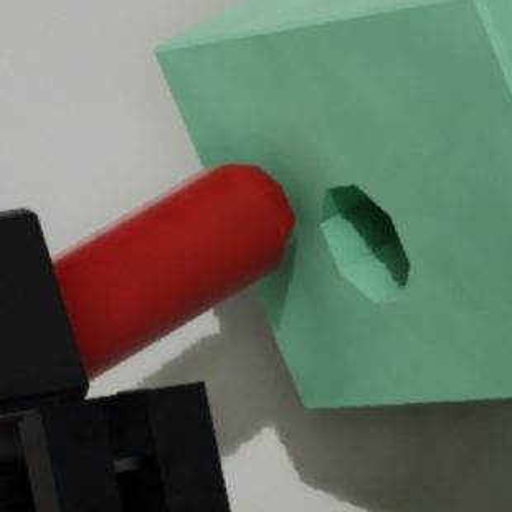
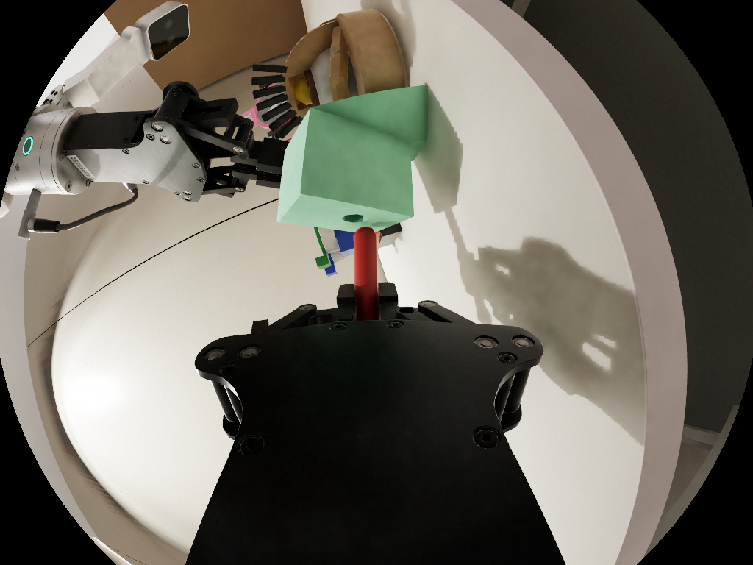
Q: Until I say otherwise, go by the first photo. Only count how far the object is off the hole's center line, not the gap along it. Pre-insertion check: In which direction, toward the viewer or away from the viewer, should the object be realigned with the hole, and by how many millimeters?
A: Toward the viewer, 7 mm
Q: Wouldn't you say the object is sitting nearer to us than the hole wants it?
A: No
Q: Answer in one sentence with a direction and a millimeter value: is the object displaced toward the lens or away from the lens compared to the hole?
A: It is displaced 7 mm away from the lens.
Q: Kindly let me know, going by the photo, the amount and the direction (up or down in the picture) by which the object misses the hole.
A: Up, 7 mm
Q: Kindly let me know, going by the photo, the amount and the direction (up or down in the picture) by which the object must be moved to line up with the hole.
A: Down, 7 mm
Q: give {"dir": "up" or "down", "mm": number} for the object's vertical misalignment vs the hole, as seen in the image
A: {"dir": "up", "mm": 7}
